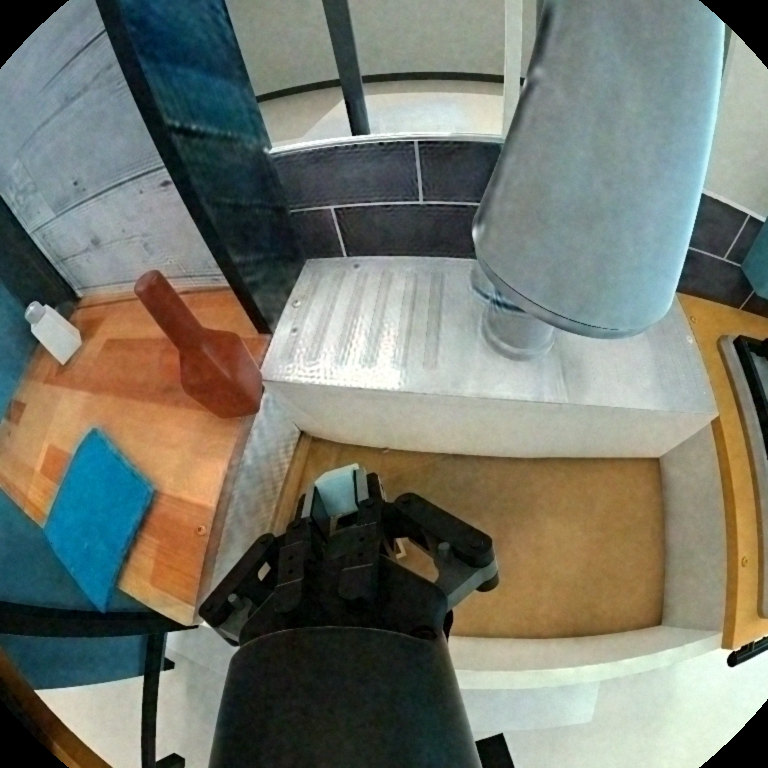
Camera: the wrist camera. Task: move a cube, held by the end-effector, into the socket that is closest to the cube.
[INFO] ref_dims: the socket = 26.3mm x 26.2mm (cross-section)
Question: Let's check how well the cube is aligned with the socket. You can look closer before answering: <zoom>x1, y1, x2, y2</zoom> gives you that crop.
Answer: <zoom>300, 440, 410, 550</zoom>
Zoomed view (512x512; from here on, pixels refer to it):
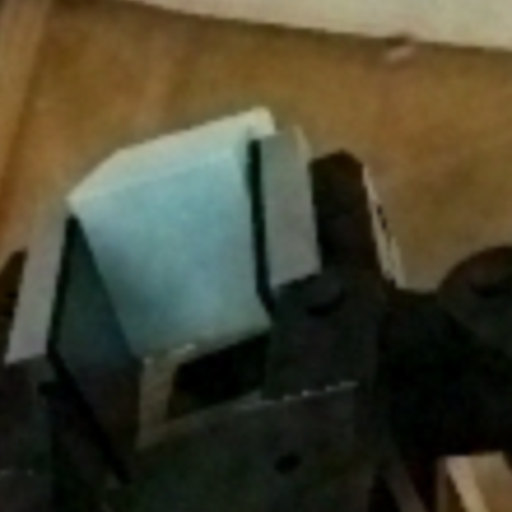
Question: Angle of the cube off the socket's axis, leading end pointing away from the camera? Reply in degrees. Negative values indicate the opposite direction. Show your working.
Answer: If it were straight, the cube would be seen about 77° from end-on
It's seen about 75° from end-on
Its back end leans 77 - 75 = 2° closer to the camera, so its leading end points farther from the camera
So: 2
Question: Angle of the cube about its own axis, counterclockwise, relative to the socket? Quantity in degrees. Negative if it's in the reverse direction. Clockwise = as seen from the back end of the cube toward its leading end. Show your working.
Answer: Across its leading end, its midline runs from (150, 332) to (312, 289)
Matched to the socket, that would run from (148, 338) to (313, 284)
So it's rolled about 11° clockwise
So: -11
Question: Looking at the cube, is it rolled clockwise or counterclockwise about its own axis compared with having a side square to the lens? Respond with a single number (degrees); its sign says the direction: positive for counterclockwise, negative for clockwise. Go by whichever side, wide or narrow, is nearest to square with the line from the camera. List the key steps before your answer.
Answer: Across its leading end, its midline runs from (150, 332) to (312, 289)
Square to the camera, that would run from (147, 341) to (313, 281)
So it's rolled about 19° clockwise
So: -19
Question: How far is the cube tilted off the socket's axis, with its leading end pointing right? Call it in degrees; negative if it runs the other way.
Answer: -2
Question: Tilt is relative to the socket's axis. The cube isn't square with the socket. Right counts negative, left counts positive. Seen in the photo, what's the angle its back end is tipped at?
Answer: -2°
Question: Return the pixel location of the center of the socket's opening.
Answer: (257, 360)
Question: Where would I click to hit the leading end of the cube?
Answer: (230, 311)
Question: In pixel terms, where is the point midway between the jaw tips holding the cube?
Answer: (194, 249)
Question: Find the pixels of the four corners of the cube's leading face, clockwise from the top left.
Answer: (171, 303), (326, 261), (297, 320), (127, 364)
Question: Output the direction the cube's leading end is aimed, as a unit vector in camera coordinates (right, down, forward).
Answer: [0.33, 0.94, -0.04]
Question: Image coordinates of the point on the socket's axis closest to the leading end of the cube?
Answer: (235, 309)
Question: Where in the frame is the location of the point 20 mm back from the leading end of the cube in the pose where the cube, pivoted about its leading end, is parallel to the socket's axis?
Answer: (173, 179)
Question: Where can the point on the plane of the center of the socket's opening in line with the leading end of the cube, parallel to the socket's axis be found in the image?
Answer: (253, 363)
